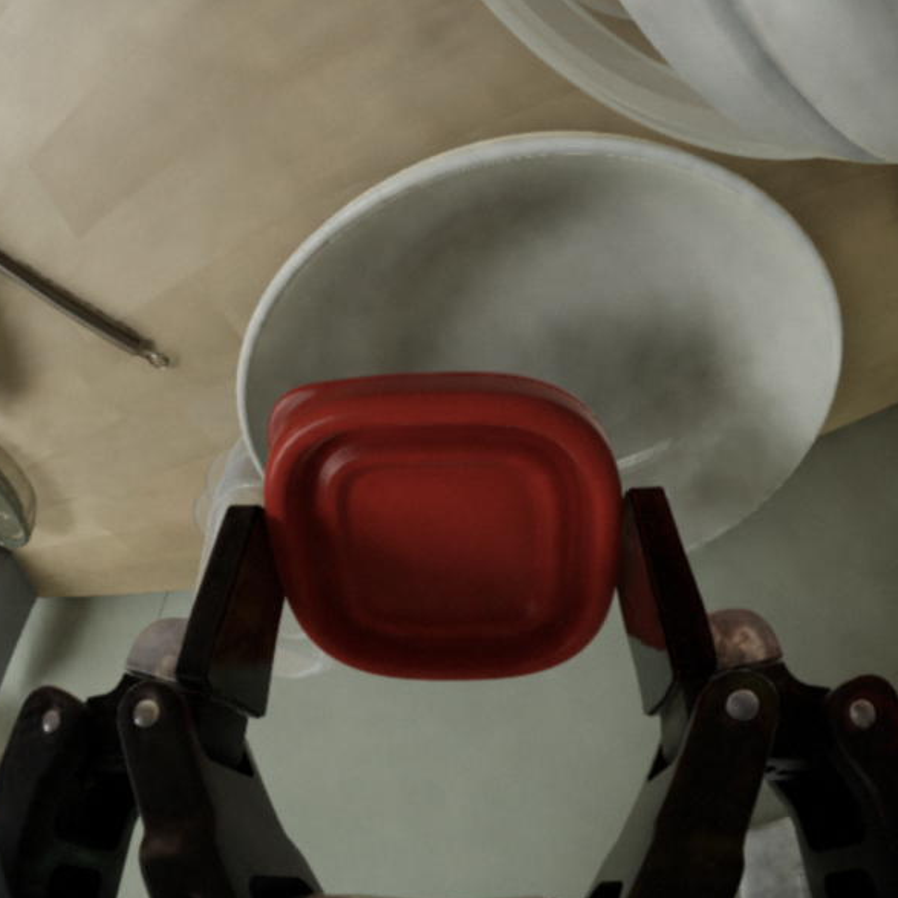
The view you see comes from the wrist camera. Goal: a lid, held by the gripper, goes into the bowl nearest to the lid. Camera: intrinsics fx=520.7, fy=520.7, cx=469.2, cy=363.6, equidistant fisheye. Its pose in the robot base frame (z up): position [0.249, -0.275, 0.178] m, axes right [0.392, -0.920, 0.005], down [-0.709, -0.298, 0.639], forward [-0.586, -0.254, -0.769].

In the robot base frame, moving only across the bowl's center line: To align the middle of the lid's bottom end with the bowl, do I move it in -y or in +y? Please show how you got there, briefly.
Move right ≈ 25.5 mm, along [0.46, -0.89, 0.00]
Move away from the camera ≈ 4.1 mm, along [-0.89, -0.46, 0.00]
y: 25.5 × -0.89 + 4.1 × -0.46 = -24.6 mm
=> -y
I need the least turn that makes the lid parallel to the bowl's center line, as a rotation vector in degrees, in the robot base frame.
[11, -23, 0]
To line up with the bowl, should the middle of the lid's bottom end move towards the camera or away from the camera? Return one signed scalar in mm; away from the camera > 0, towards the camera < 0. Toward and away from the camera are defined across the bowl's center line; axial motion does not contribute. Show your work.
Leading end at (439, 529), bowl at (554, 460)
Gap along the axis ≈ 19.5 mm
Pushed straight in, it lands at (442, 455)
Its miss has a component of 11.6 px towards the camera
Scale that way ≈ 2.81 px/mm
Offset = 11.6 / 2.81 = 4.1 mm
=> +4.1
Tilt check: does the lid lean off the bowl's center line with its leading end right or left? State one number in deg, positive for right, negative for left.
-1
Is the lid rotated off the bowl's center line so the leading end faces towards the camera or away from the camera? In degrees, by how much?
26° away
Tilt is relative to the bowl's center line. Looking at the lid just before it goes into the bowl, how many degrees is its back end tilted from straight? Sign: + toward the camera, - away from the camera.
+26°
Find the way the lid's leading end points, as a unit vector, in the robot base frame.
[-0.40, -0.19, -0.90]
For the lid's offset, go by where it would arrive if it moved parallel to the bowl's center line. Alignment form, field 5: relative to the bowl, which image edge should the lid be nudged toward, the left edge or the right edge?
Right edge
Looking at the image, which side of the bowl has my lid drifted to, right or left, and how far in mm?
Left, 25.5 mm
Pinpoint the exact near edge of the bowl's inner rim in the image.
(564, 152)
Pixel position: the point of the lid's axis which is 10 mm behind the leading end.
(435, 557)
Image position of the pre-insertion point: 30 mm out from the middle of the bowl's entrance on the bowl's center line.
(571, 577)
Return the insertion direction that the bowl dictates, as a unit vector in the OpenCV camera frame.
[-0.01, -0.64, 0.77]
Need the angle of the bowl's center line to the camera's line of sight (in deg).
51
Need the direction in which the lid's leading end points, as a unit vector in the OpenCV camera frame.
[0.01, -0.24, 0.97]
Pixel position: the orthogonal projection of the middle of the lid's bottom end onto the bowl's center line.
(565, 532)
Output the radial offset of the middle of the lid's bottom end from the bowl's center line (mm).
25.8
